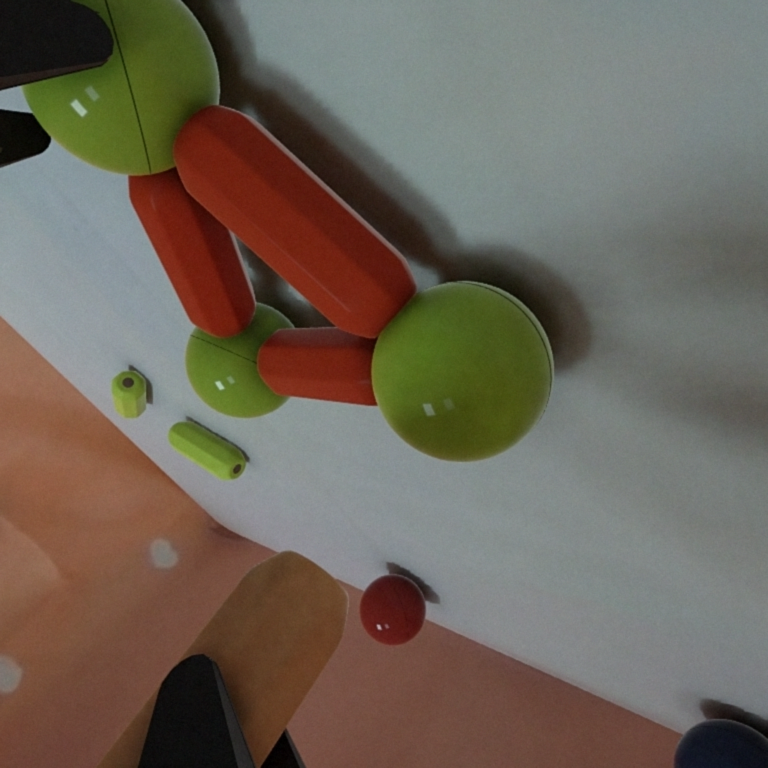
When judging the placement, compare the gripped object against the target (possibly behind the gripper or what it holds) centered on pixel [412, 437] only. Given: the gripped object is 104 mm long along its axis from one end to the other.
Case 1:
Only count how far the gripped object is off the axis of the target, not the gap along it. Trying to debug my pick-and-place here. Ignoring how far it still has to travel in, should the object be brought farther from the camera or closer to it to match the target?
Closer
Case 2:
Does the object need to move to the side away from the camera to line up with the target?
No
